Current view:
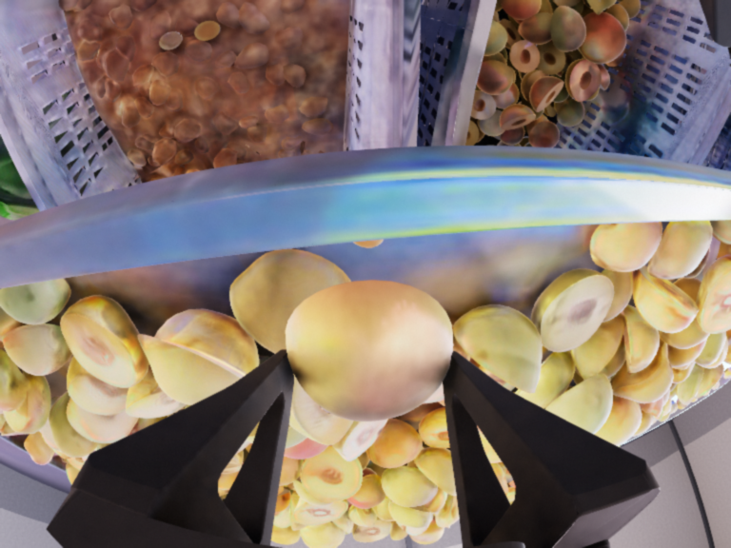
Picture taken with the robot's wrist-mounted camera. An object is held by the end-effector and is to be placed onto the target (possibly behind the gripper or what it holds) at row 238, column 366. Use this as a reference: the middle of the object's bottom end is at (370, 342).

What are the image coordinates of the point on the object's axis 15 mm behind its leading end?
(370, 380)
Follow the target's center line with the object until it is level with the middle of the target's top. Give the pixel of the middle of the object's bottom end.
(354, 238)
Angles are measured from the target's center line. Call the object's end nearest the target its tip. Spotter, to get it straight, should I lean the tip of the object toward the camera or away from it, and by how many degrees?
Toward the camera, 7°
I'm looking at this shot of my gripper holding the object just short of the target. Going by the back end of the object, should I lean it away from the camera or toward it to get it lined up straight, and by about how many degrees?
Away from the camera, 7°
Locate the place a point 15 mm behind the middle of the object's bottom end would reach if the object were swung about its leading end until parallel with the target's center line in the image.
(376, 382)
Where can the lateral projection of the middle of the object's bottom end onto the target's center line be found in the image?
(385, 341)
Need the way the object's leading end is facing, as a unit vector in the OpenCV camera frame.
[0.01, -0.64, 0.77]
